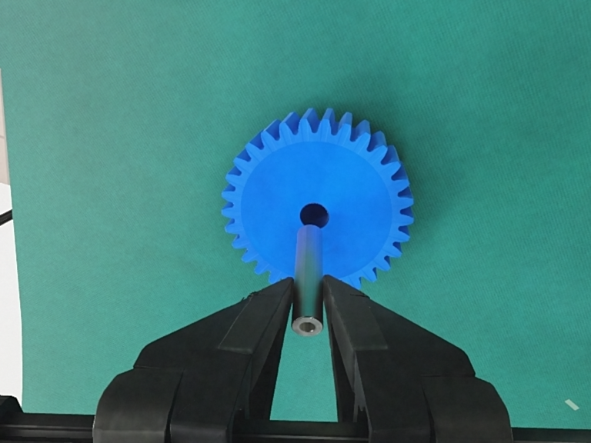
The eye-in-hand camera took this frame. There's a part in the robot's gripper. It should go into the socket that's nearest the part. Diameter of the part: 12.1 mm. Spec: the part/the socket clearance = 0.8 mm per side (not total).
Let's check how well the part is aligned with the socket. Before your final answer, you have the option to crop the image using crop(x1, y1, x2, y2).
crop(240, 190, 380, 330)
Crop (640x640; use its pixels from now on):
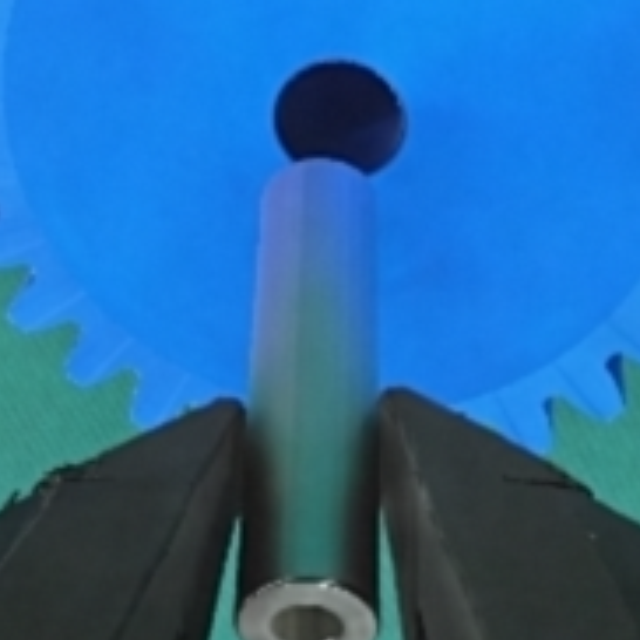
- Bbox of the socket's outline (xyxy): [277, 62, 402, 178]
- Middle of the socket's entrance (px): (339, 121)
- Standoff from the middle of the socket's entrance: 0.0143 m
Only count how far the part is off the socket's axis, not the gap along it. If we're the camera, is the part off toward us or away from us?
away from us
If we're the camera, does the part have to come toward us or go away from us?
toward us
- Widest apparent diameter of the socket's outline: 125 px
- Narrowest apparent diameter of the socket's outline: 114 px
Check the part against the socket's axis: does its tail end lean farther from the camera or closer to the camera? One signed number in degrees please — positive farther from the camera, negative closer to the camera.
+13
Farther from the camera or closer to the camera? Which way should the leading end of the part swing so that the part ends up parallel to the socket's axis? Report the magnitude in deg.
Farther, 13 degrees
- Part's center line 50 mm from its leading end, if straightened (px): (249, 480)
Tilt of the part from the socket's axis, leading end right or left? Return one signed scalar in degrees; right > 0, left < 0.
-8
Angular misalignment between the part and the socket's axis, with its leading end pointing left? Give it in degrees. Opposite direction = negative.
+8
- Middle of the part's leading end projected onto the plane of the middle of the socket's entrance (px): (334, 144)
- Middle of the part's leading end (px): (319, 201)
